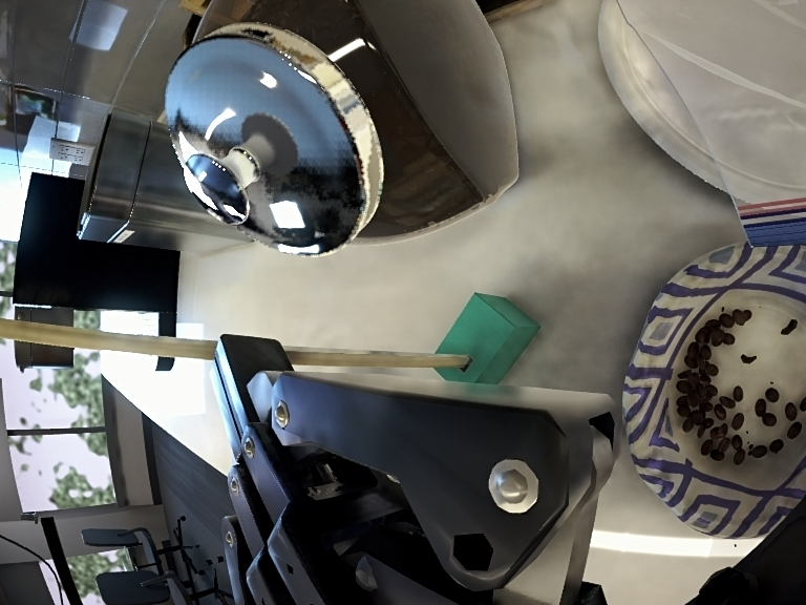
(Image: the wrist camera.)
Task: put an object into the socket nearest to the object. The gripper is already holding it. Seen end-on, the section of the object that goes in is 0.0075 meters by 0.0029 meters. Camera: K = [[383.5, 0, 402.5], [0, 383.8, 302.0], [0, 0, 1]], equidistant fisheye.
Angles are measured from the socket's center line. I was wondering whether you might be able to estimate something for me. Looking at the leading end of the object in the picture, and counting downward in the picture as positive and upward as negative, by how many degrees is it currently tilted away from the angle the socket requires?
+4.9°

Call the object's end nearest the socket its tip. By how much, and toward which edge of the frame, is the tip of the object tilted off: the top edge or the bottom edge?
4.9° toward the bottom edge

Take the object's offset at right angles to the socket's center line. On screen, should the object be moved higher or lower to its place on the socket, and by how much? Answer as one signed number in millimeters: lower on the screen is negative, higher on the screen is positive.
-1.3 mm

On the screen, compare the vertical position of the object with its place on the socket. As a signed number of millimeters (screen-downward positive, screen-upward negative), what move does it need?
+1.3 mm

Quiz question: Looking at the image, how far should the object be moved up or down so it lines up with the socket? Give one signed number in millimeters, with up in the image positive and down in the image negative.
-1.3 mm

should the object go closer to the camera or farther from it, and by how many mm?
farther from the camera, 2.1 mm

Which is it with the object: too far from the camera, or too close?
Too close to the camera, 2.1 mm.

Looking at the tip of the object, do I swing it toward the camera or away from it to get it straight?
Away
